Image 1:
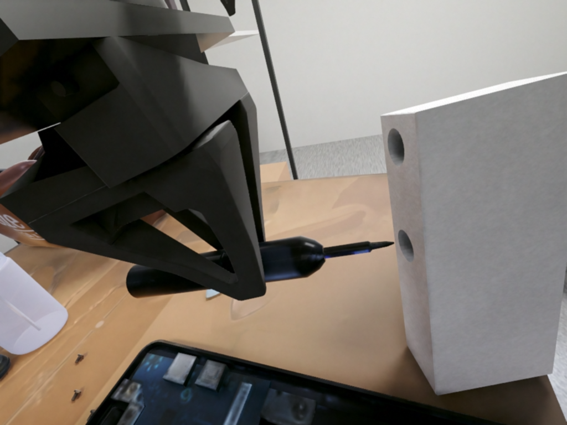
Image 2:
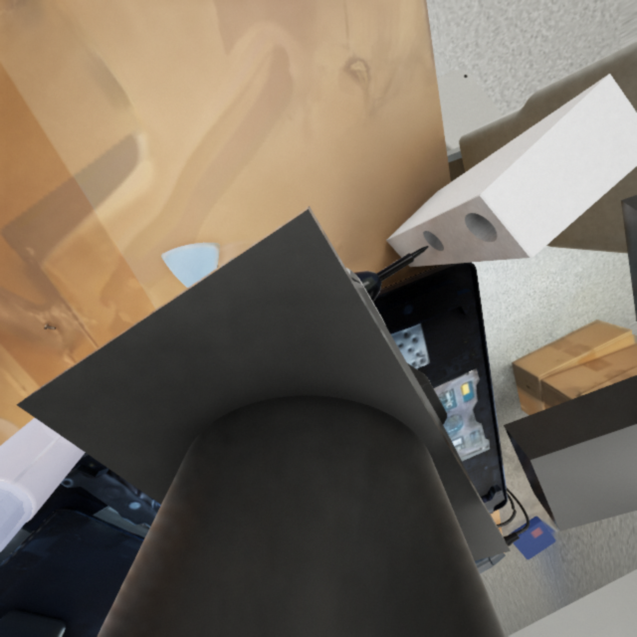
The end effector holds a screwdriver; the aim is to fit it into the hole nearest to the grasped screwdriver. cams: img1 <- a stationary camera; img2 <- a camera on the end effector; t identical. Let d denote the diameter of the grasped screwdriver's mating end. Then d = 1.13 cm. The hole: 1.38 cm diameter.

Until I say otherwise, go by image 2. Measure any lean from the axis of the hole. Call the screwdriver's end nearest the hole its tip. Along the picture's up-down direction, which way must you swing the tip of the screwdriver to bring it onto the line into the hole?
Upward

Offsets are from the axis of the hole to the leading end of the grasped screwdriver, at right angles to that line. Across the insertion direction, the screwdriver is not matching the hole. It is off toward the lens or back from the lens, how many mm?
Toward the lens, 2 mm.
